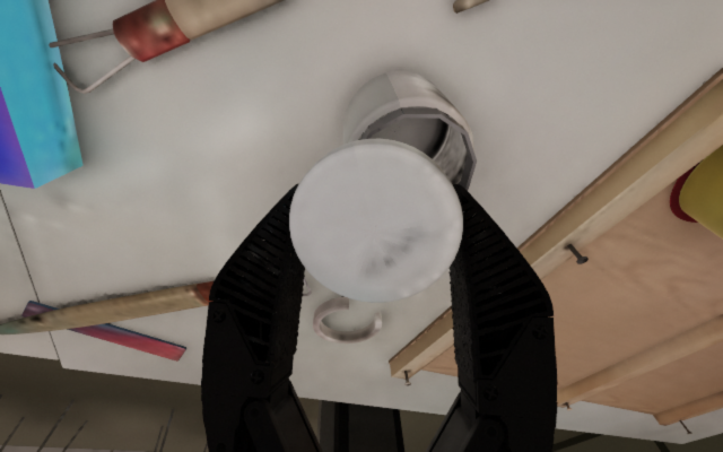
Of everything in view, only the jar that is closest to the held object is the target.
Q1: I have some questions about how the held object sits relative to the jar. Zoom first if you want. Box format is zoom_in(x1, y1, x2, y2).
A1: zoom_in(200, 20, 590, 410)
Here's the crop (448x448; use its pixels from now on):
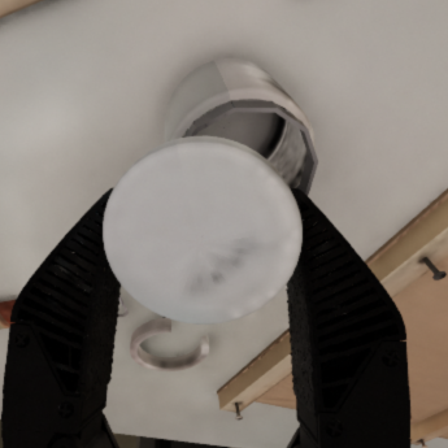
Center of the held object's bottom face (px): x=201, y=230
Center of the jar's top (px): x=244, y=179
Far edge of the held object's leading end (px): x=220, y=306
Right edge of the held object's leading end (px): x=295, y=210
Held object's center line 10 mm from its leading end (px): x=199, y=244
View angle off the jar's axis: 32.7 deg
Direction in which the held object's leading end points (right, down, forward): [0.09, -0.41, 0.91]
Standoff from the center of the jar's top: 22.5 mm
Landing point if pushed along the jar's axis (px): x=196, y=192
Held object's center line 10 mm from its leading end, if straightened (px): x=204, y=251
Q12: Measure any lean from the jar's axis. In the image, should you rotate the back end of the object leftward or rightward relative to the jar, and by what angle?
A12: Rightward, 3.3°
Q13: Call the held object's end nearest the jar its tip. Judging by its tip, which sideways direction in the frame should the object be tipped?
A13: Left
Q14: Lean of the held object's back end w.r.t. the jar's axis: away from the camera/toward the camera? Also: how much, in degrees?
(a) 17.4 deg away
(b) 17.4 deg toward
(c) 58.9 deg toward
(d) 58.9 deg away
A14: b
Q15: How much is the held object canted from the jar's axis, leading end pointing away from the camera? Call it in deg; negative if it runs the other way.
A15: 17.4
